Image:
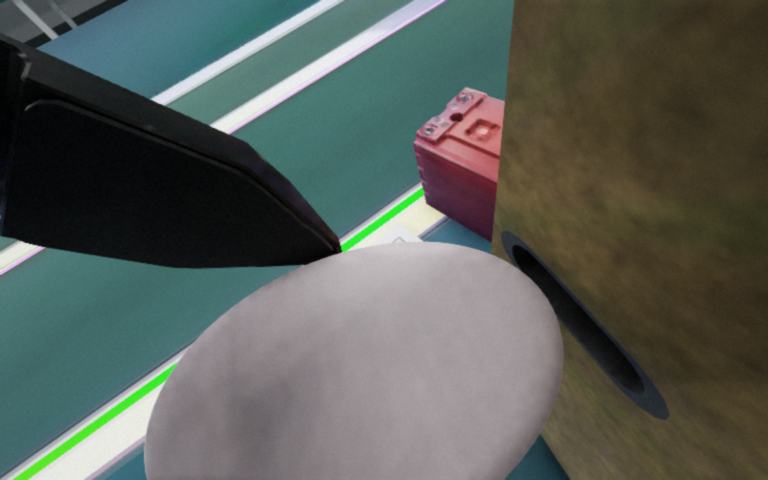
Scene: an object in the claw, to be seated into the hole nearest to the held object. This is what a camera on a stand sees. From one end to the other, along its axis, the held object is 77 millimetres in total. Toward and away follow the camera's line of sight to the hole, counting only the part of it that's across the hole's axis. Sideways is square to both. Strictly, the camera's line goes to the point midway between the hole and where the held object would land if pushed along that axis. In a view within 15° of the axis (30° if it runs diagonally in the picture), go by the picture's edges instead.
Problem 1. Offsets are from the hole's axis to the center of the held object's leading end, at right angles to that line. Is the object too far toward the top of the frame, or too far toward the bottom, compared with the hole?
Too far toward the top
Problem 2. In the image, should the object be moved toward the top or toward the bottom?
Bottom
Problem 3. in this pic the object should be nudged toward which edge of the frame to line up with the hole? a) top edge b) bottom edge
b
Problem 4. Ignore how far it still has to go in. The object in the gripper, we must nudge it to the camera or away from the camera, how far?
Away from the camera, 11.1 mm.
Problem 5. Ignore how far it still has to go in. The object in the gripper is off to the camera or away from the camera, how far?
To the camera, 11.1 mm.
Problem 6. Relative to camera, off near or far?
Near
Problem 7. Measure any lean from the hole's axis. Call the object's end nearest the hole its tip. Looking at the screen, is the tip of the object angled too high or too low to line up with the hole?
Too low
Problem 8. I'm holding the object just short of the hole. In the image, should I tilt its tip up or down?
Up
